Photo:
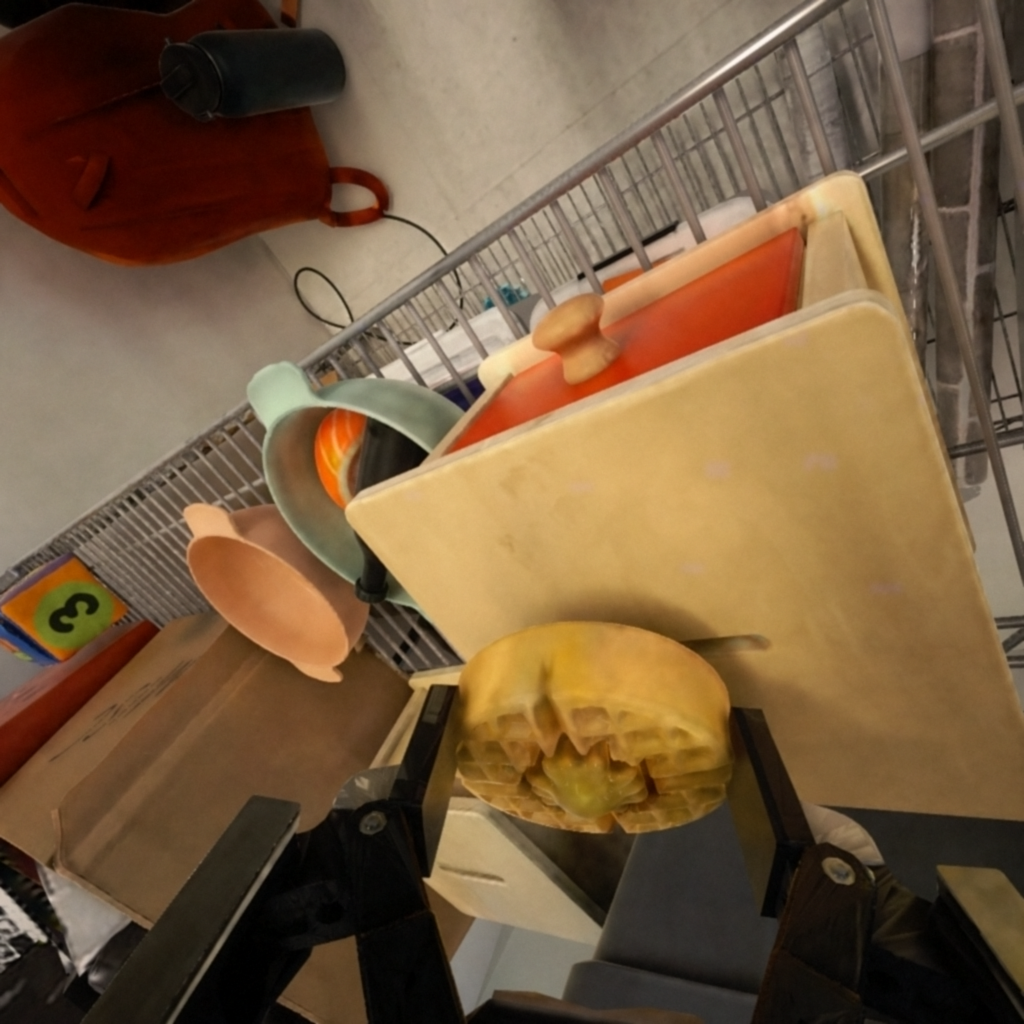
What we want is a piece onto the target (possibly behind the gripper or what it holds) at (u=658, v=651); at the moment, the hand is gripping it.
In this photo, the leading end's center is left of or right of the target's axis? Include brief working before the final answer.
Leading end at (589, 699), target at (658, 651)
Gap along the axis ≈ 16.0 mm
Pushed straight on, it lands at (604, 654)
Its miss has a component of 51.8 px left
Scale that way ≈ 3.56 px/mm
Offset = 51.8 / 3.56 = 14.6 mm
So: Left
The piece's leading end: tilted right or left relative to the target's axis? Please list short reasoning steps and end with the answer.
Leading end at (589, 699)
30 mm back along its center line: (586, 810)
If it were straight, that would be at (554, 802)
The difference has a component of 32.8 px right
At about 4.27 px/mm, that's 32.8 / 4.27 = 7.7 mm
Its tail end leans asin(7.7 / 30) = 15° that way, so its leading end points left
So: Left
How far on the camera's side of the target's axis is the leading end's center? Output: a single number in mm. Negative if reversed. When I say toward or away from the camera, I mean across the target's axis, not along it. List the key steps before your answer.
Leading end at (589, 699), target at (658, 651)
Gap along the axis ≈ 16.0 mm
Pushed straight on, it lands at (604, 654)
Its miss has a component of 20.9 px farther from the camera
Scale that way ≈ 2.08 px/mm
Offset = 20.9 / 2.08 = 10.0 mm
So: -10.0
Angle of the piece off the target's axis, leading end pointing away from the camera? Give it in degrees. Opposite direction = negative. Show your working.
If it were straight, the piece would be seen about 59° from end-on
It's seen about 58° from end-on
Its tail end leans 59 - 58 = 1° closer to the camera, so its leading end points farther from the camera
So: 1
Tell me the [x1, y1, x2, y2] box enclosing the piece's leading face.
[461, 616, 725, 762]
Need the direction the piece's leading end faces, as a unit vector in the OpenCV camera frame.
[0.12, -0.65, 0.75]
